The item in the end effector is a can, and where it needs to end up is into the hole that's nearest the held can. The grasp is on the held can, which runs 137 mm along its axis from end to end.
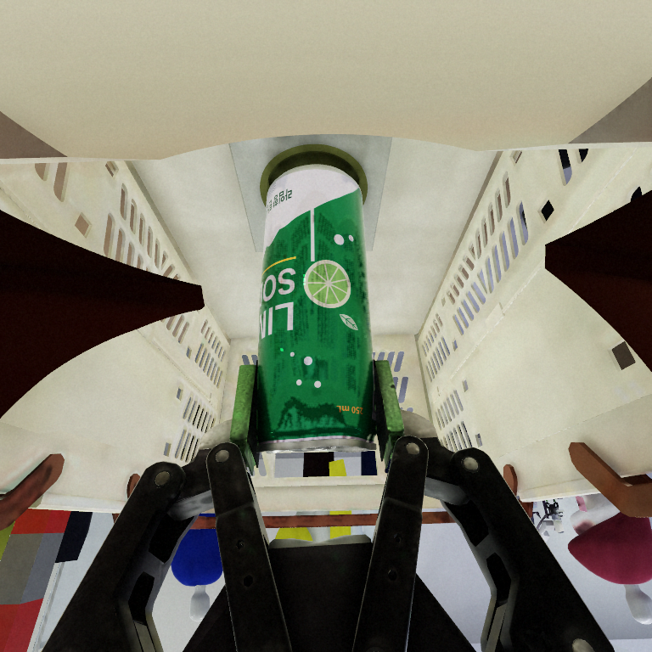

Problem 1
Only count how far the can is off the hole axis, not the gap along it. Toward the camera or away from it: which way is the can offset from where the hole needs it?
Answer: Toward

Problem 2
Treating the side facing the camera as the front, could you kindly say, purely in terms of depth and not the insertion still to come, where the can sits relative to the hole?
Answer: In front of it

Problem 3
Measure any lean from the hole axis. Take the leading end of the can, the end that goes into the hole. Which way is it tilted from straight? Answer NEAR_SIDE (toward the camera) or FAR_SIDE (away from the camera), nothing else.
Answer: NEAR_SIDE
